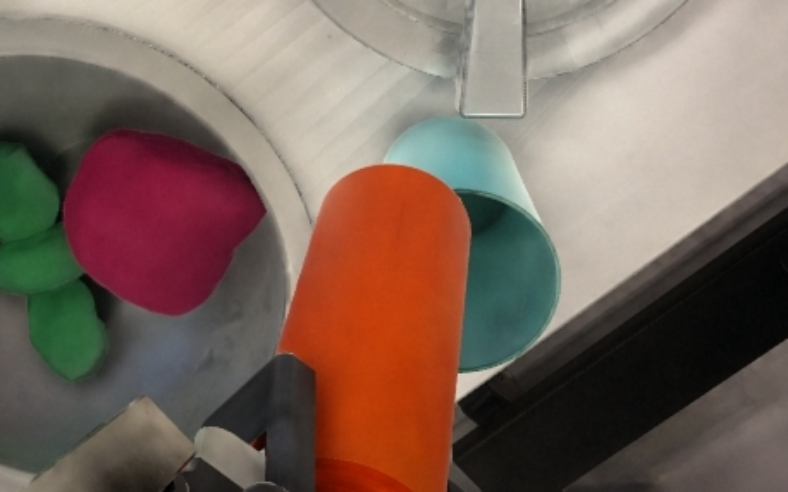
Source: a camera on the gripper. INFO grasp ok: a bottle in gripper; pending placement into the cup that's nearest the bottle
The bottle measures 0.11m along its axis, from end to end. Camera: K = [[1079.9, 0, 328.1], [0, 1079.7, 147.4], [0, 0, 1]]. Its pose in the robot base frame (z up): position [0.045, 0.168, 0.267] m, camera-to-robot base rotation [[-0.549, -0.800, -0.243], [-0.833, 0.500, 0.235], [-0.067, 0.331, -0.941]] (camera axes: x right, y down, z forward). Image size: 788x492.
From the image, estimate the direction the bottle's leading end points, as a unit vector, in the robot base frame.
[0.14, -0.22, -0.97]

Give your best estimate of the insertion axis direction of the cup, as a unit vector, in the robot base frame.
[0.00, 0.00, -1.00]

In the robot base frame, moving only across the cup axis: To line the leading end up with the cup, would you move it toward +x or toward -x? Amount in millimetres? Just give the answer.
23 mm -x

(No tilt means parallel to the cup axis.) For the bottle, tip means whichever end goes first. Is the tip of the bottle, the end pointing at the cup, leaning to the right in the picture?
Yes

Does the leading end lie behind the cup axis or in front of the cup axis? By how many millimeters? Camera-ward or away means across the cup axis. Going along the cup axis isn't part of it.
18 mm in front

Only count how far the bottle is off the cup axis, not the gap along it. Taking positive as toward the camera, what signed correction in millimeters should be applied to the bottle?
-18 mm

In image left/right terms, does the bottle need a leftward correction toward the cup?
No

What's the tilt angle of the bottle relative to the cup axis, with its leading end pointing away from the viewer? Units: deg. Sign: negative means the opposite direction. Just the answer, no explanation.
-13.2
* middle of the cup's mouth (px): [458, 284]
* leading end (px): [394, 224]
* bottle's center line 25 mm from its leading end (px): [380, 298]
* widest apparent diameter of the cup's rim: 195 px
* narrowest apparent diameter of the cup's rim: 174 px
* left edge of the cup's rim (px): [360, 287]
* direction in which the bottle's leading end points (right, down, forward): [0.17, -0.54, 0.83]
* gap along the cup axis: 6 mm
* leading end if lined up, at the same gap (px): [459, 296]
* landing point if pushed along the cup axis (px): [395, 214]
